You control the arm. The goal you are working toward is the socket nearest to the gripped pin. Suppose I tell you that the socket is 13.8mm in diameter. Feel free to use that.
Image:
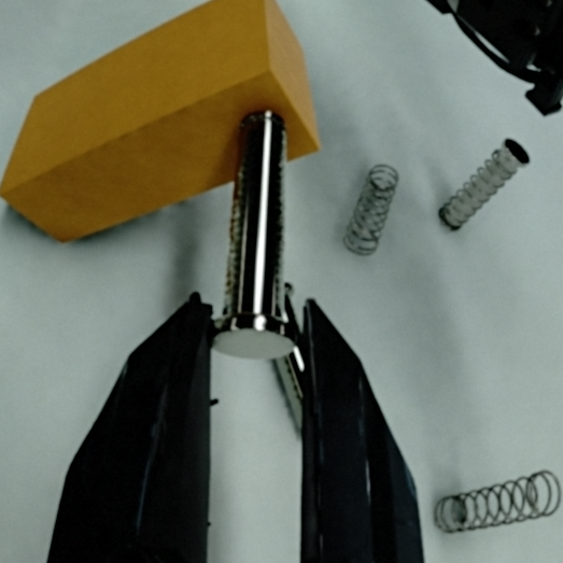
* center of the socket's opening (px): x=261, y=142
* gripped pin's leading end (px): x=263, y=126
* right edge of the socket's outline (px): x=287, y=141
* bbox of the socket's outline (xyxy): [236, 124, 286, 159]
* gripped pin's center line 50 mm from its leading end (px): x=253, y=307
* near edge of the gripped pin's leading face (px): x=262, y=109
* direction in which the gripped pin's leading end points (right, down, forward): [0.02, -0.76, 0.65]
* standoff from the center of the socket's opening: 0.0027 m
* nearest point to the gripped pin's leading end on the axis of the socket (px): x=262, y=149
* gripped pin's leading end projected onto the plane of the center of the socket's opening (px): x=262, y=119
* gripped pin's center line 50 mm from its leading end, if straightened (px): x=274, y=305
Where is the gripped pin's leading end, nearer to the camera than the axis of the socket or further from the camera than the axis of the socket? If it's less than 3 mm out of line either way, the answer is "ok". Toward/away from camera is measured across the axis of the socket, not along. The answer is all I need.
nearer
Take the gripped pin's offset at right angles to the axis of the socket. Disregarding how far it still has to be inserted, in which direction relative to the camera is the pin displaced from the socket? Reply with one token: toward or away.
toward
